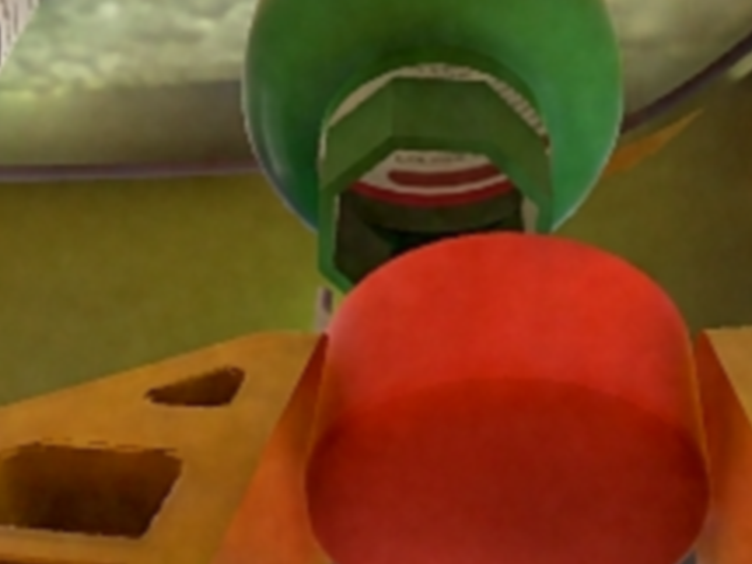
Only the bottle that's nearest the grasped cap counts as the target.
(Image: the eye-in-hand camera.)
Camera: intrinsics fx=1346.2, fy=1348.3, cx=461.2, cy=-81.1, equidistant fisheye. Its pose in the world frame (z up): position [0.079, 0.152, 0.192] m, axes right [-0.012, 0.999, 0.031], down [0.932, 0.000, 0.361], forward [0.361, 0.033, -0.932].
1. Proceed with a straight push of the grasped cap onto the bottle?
Not yet. Tilt the grasped cap's back end 3.6 degrees to the right and 4.9 degrees toward the viewer, pivoting on its leading end. Shift the grasped cap 5.4 mm to the left and 2.9 mm away from the viewer. Then slide it straight on.
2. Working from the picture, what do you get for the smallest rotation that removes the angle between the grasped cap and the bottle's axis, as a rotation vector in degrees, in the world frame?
[-3, -5, 0]
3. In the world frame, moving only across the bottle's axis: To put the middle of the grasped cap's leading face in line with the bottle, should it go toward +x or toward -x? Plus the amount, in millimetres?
+x, 3.2 mm
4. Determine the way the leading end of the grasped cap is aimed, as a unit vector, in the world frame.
[-0.09, 0.06, -0.99]
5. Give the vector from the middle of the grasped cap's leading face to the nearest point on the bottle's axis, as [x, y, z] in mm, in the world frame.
[3.2, -5.2, 0.0]
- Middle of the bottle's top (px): [432, 238]
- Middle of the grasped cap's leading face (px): [507, 368]
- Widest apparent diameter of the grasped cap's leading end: 368 px
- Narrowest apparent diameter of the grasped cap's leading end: 255 px
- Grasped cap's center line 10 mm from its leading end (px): [506, 470]
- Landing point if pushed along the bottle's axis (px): [492, 208]
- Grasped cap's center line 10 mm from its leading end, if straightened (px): [515, 461]
